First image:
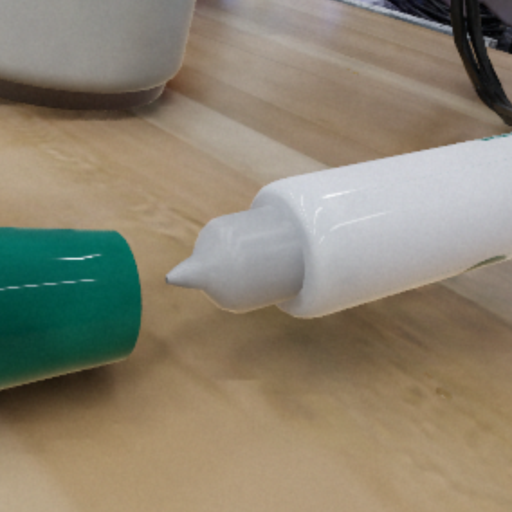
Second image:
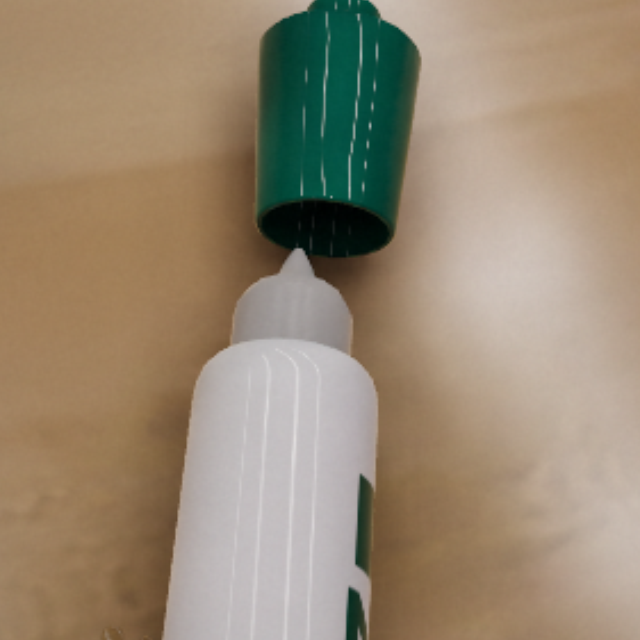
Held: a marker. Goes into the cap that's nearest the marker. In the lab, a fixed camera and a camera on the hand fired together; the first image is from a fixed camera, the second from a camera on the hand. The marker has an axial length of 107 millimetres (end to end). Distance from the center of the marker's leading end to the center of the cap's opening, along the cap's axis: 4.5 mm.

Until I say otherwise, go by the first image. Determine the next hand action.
Tilt the marker's rear end 8° toward the bottom of the picture and 7° to the far side, pivoting on its leading end. Shift the marker 1.0 mm toward the bottom of the picture and 4.6 mm to the far side. Then slide it straight in.
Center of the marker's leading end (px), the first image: (166, 280)
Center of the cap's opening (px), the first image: (116, 293)
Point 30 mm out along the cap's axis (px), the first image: (316, 272)
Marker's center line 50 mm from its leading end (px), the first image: (483, 200)
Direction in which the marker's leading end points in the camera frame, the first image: [-0.91, 0.16, -0.38]
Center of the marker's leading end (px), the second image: (298, 251)
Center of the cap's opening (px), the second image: (325, 229)
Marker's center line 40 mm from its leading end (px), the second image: (267, 629)
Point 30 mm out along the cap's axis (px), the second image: (301, 505)
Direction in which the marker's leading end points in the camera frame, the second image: [0.02, -0.85, 0.53]
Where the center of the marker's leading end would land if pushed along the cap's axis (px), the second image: (302, 211)
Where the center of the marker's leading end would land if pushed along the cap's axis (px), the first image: (130, 283)

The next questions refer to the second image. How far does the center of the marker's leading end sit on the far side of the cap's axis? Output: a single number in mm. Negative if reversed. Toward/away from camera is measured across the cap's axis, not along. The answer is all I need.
-3.9

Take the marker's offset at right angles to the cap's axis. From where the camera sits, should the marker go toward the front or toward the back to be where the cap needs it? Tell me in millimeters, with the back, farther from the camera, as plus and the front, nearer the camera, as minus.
+3.9 mm

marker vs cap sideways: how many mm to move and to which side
2.6 mm, right
